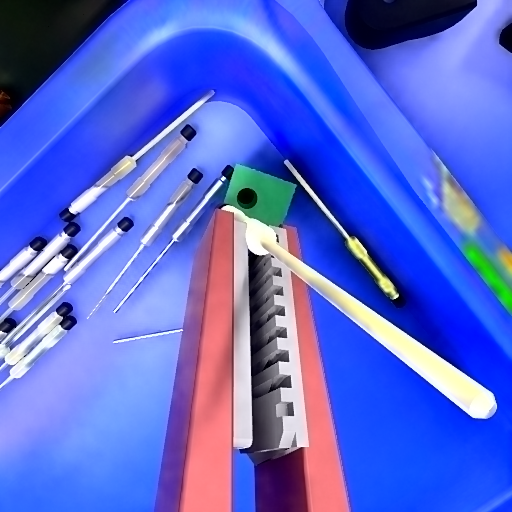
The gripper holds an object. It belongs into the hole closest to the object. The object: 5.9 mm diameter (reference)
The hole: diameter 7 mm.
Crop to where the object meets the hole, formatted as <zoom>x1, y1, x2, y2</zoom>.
<zoom>170, 160, 280, 270</zoom>
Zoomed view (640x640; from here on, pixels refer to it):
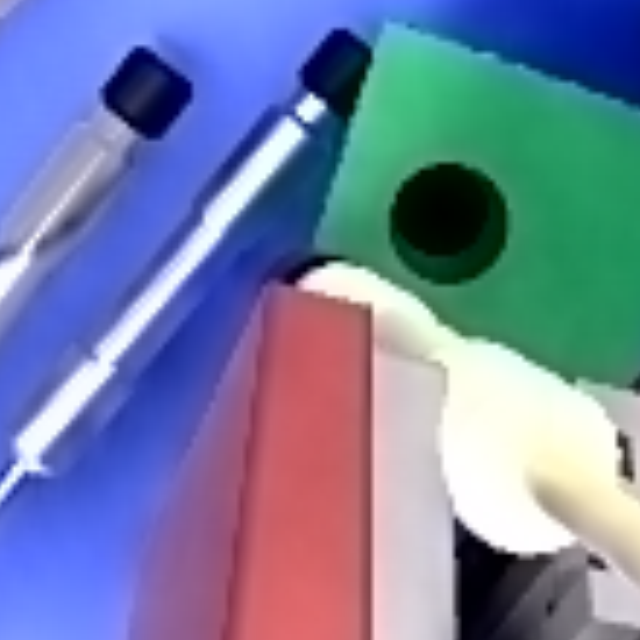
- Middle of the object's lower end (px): (309, 299)
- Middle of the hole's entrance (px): (448, 224)
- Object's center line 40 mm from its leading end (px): (522, 459)
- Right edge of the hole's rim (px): (509, 224)
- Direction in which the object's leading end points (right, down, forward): [-0.28, -0.26, 0.92]
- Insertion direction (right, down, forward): [-0.05, -0.21, 0.98]
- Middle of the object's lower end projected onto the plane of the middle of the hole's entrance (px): (317, 289)
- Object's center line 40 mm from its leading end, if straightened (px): (247, 387)
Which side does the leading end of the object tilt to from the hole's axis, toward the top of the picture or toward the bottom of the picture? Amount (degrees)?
Up, 3.9°
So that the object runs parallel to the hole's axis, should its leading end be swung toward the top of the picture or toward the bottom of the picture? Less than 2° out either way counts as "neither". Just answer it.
Down
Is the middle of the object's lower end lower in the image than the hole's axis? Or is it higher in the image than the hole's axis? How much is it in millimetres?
Lower, 4 mm
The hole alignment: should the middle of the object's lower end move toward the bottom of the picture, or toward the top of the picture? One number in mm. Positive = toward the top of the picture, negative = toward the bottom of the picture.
4
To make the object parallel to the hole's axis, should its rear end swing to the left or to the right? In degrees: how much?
Left, 13.5°
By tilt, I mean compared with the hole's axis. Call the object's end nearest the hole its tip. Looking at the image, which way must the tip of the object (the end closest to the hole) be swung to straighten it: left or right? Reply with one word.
right
